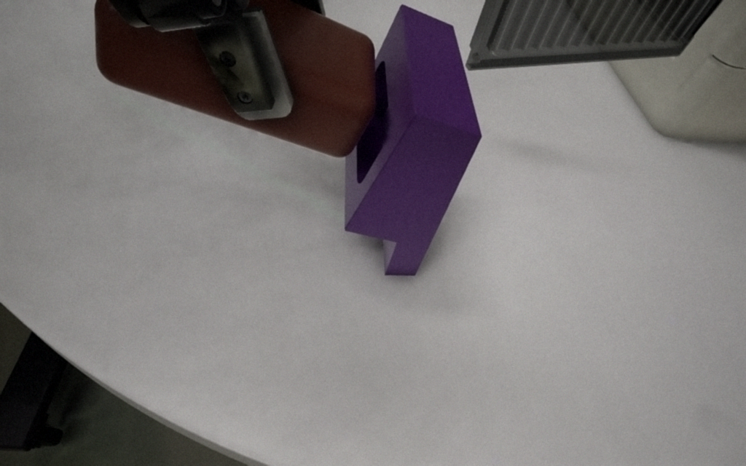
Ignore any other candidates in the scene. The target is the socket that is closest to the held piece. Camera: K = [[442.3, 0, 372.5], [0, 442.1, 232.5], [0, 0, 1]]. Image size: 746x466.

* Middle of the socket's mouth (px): (370, 121)
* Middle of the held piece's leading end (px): (364, 100)
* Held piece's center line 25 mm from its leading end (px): (310, 80)
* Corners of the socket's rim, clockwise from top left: (384, 53), (390, 133), (357, 190), (356, 111)
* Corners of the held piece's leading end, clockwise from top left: (377, 44), (378, 111), (350, 159), (353, 92)
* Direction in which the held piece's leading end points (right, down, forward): [0.91, 0.25, 0.34]
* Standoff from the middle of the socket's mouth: 6.6 mm
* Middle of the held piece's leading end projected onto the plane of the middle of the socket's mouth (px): (377, 105)
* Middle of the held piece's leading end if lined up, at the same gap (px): (357, 117)
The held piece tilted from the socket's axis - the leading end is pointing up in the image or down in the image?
Down
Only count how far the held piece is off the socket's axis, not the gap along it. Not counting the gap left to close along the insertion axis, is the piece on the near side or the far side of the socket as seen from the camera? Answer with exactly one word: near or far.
near
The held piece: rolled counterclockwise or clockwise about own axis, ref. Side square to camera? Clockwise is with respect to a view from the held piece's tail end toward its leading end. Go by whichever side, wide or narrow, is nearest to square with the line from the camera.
Clockwise
